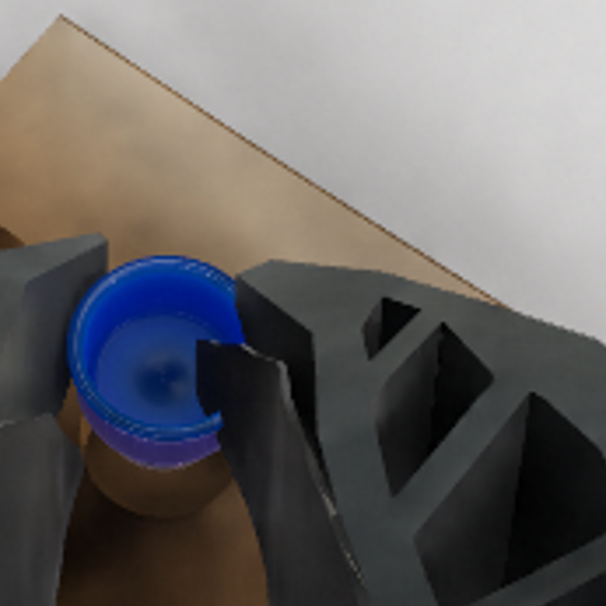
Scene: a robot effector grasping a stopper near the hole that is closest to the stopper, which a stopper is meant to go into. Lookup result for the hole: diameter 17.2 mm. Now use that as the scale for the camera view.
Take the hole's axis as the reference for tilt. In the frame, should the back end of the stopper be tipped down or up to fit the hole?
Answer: down
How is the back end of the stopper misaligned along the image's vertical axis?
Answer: Tilted up
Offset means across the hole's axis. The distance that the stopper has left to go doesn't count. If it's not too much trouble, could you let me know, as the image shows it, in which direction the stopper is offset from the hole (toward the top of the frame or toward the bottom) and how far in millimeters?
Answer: Toward the bottom of the frame, 1.0 mm
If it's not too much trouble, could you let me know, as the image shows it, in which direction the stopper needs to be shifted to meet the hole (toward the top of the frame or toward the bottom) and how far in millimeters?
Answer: Toward the top of the frame, 1.0 mm
